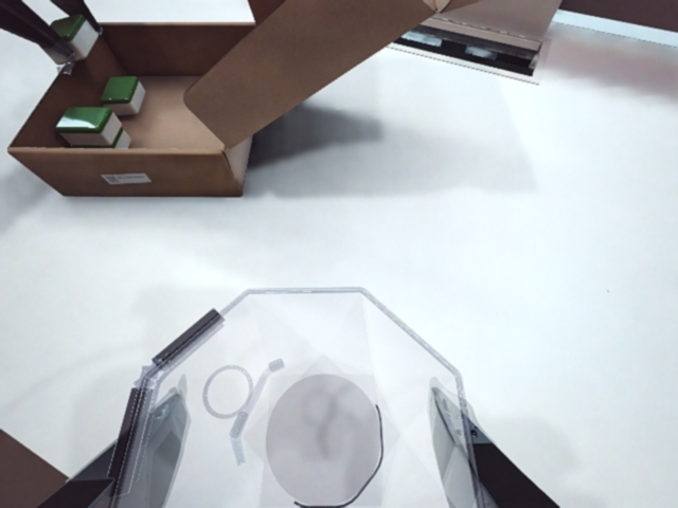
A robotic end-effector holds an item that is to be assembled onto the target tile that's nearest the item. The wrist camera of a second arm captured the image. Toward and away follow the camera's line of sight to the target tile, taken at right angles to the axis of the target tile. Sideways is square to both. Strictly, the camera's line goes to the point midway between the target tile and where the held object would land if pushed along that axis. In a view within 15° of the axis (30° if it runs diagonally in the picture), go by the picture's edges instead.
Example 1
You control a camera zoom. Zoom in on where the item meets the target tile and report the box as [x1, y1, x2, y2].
[30, 30, 160, 160]
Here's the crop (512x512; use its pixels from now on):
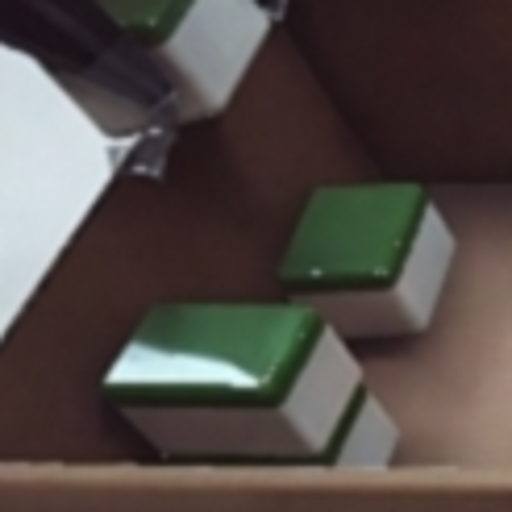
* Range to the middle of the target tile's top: 48.5 cm
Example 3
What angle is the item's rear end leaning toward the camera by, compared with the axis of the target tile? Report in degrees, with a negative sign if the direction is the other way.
-7
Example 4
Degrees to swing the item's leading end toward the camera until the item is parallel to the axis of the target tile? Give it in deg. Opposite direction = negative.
-7
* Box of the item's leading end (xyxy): [108, 27, 278, 146]
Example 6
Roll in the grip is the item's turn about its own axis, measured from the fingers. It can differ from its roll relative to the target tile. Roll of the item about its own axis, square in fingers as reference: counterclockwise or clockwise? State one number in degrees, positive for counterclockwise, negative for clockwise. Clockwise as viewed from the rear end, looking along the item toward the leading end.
+13
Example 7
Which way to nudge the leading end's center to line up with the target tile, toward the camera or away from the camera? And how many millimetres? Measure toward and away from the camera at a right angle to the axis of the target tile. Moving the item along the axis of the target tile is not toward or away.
Away, 7.8 mm
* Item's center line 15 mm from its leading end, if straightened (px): (150, 21)
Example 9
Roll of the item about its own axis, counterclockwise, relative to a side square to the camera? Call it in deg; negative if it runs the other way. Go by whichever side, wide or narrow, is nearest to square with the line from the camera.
-35
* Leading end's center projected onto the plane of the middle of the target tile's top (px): (318, 256)
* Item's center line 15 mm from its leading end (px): (142, 21)
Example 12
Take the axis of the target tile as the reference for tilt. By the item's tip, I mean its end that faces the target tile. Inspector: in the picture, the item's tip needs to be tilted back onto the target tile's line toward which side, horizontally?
Left
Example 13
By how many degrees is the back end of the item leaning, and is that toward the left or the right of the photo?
6°, toward the left.
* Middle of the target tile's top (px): (347, 227)
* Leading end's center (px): (196, 85)
